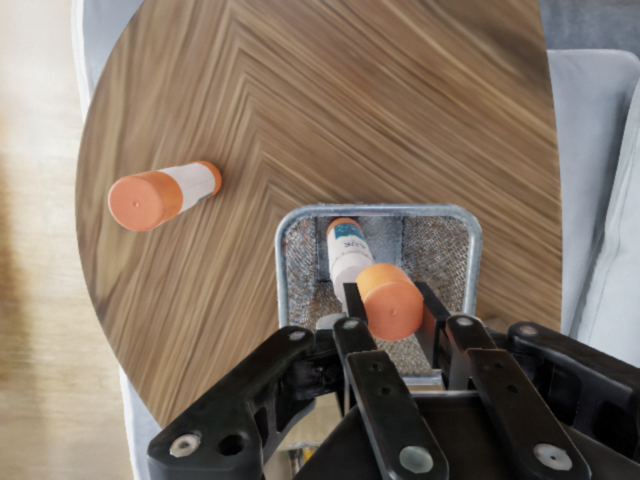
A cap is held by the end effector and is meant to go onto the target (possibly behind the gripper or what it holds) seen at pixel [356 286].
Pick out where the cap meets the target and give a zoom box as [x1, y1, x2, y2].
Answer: [270, 210, 440, 380]
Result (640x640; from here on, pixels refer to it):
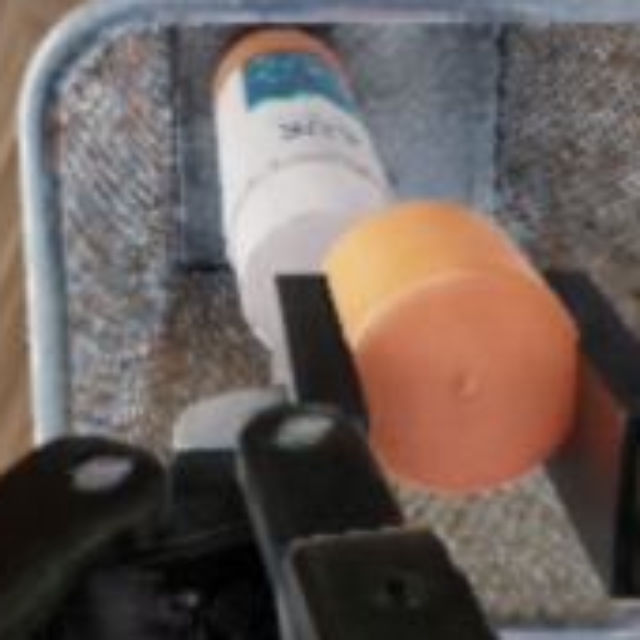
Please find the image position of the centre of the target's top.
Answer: (326, 289)
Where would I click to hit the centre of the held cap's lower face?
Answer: (420, 304)
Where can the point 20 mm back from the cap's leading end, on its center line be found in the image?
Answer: (455, 368)
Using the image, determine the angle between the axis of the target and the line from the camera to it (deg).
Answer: 25°
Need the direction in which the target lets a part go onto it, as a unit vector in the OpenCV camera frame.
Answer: [0.00, -0.29, 0.96]
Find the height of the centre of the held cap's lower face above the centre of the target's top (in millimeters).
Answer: 15.0 mm
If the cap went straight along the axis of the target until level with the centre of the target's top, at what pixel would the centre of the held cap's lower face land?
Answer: (401, 258)
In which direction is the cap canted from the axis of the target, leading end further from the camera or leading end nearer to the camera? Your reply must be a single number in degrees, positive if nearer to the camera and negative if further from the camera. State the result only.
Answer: -3
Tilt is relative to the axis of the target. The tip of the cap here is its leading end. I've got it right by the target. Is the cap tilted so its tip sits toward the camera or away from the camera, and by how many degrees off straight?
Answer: Tip away from the camera, 3°
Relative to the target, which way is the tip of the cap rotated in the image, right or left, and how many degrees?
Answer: Left, 2 degrees
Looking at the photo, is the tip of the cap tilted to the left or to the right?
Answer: To the left.
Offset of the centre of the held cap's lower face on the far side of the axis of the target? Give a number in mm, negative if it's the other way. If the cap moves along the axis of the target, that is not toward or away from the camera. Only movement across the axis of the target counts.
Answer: -1.2
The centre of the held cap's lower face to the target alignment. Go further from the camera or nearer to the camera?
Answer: Further
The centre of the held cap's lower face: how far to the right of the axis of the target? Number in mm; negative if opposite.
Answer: 11.2
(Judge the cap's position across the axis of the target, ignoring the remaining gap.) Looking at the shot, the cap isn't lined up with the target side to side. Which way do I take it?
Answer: Left
